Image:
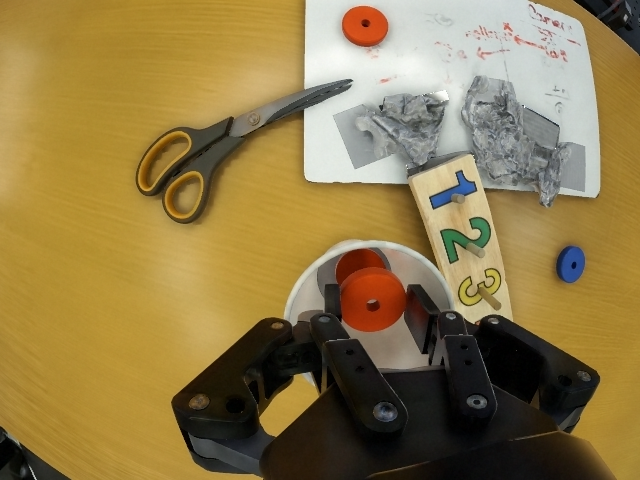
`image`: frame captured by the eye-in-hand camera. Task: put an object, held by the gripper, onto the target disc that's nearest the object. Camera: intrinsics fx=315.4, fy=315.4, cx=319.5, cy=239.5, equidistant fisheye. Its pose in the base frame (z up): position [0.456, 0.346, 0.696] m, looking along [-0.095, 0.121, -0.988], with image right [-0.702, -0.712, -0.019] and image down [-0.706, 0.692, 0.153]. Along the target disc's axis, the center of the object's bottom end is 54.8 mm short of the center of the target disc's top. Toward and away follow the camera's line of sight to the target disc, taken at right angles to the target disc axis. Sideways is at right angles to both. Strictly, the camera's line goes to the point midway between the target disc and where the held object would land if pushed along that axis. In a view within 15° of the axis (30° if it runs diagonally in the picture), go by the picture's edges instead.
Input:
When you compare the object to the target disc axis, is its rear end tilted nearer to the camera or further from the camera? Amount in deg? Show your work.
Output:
If it were straight, the object would be seen about 21° from end-on
It's seen about 32° from end-on
Its rear end leans 32 - 21 = 11° further from the camera, so its leading end points nearer to the camera
So: further, 11 degrees
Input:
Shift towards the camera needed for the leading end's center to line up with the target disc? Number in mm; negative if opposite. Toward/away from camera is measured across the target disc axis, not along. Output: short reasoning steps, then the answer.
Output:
Leading end at x=370, y=296, target disc at x=361, y=274
Gap along the axis ≈ 54.8 mm
Pushed straight on, it lands at x=360, y=271
Its miss has a component of 2.8 px nearer to the camera
Scale that way ≈ 1.32 px/mm
Offset = 2.8 / 1.32 = 2.1 mm
So: -2.1
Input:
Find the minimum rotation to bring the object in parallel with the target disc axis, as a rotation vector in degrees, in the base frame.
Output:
[8, 9, 0]
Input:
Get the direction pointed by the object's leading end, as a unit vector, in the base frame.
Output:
[0.16, -0.14, -0.98]
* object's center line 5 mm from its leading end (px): x=371, y=300
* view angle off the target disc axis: 16 degrees
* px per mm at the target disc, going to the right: 1.4
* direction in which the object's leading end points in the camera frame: [0.01, -0.36, 0.93]
